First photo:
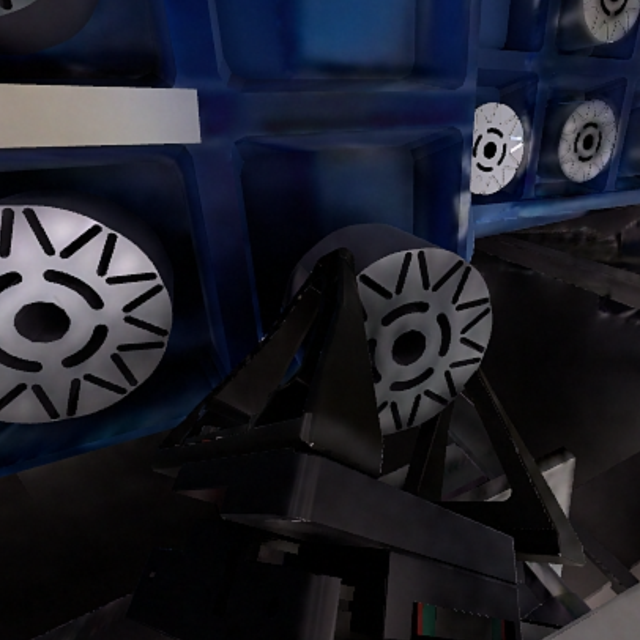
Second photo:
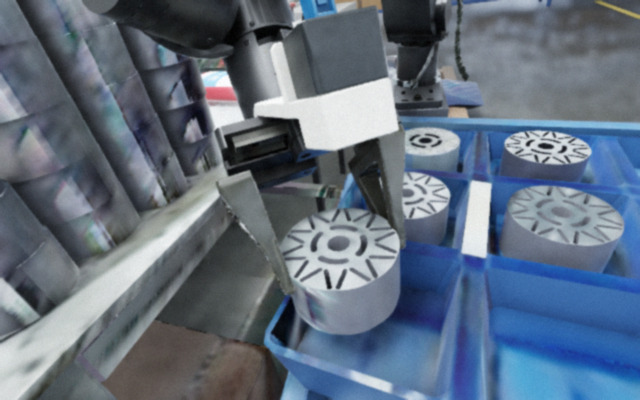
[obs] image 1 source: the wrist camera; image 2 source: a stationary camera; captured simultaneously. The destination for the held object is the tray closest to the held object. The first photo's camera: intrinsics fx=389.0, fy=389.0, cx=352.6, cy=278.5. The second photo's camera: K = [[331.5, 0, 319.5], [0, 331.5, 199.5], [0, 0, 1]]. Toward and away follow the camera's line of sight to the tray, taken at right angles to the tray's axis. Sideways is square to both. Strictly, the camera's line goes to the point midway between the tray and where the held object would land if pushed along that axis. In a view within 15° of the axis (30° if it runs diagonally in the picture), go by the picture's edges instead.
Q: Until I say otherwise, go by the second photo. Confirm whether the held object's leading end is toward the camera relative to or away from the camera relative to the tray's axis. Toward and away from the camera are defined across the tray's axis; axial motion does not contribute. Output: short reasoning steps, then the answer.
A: The second photo: leading end at (345, 286), tray at (371, 298)
The first photo: leading end at (363, 304), tray at (364, 261)
Let g be the gap along the axis, d the offset away from the second photo's camera, and s the offset to the right in the second photo
s ≈ -17.0 mm
In the second photo it looks 8.6 mm out along the axis: 0.62 g + 0.79 d + 0.05 s = 8.6
In the first photo it looks 10.5 mm out along the axis: 0.49 g - 0.42 d - 0.76 s = 10.5
Solving: g = 3.2 mm, d = 9.5 mm
=> away

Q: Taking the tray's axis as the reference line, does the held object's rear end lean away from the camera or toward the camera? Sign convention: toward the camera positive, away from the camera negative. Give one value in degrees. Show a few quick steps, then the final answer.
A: Leading end at (345, 286)
30 mm back along its center line: (340, 255)
If it were straight, that would be at (341, 255)
The difference has a component of 0.2 px away from the camera
At about 1.1 px/mm, that's 0.2 / 1.1 = 0.2 mm
Its rear end leans asin(0.2 / 30) = 0° that way
=> 0
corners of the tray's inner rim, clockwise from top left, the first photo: (227, 136), (464, 125), (453, 342), (265, 394)
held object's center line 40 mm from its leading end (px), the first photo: (408, 347)
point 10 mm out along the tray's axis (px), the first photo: (373, 267)
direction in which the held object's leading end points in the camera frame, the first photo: [-0.39, -0.33, 0.86]
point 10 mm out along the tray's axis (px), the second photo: (370, 289)
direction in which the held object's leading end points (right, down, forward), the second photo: [0.14, 0.81, 0.56]
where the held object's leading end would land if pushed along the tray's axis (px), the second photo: (345, 289)
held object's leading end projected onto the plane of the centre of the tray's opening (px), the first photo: (360, 302)

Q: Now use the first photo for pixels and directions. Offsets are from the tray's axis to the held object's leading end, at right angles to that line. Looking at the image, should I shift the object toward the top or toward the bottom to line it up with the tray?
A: Shift it toward the top of the image.

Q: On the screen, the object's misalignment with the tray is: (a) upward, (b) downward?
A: (b) downward

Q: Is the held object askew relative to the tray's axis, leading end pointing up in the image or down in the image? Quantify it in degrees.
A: up, 1°
